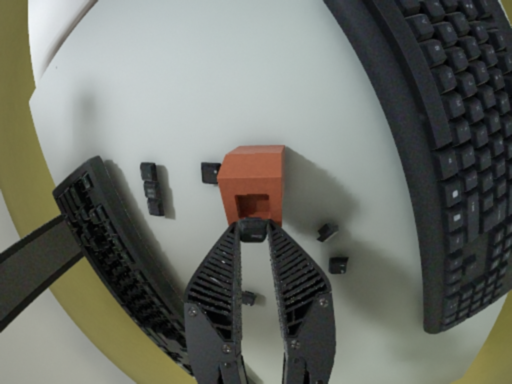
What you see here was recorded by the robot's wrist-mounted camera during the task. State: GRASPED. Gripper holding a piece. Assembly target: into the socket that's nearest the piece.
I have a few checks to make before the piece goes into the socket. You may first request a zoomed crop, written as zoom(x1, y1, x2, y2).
zoom(200, 170, 300, 270)
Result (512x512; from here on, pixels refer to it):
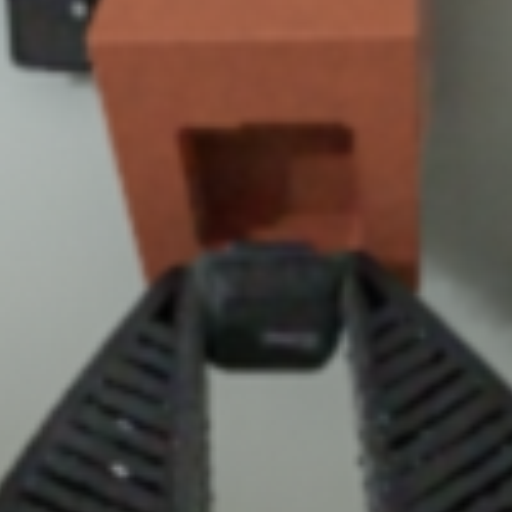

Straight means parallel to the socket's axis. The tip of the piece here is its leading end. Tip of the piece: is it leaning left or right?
Left.

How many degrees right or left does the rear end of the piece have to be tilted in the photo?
8° left.

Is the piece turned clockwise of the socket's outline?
Yes.

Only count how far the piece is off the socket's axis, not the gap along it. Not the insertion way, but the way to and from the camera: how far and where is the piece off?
10 mm too far from the camera

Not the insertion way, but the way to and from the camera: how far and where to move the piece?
10 mm closer to the camera

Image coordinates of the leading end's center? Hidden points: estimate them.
(269,270)

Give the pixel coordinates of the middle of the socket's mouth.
(271,190)

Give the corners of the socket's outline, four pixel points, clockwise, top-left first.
(174,126), (353,124), (360,250), (198,249)

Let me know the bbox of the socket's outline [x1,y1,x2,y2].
[174, 124, 360, 250]

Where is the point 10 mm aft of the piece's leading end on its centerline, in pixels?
(273,334)

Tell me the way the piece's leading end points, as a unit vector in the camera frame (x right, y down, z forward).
[-0.05, -0.64, 0.77]

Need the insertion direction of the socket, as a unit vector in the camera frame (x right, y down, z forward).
[0.09, -0.64, 0.76]

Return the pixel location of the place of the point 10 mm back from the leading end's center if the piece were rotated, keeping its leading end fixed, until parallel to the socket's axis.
(260,334)

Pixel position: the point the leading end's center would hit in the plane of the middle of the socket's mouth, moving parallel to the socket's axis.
(272,251)

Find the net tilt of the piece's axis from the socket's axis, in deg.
8 deg
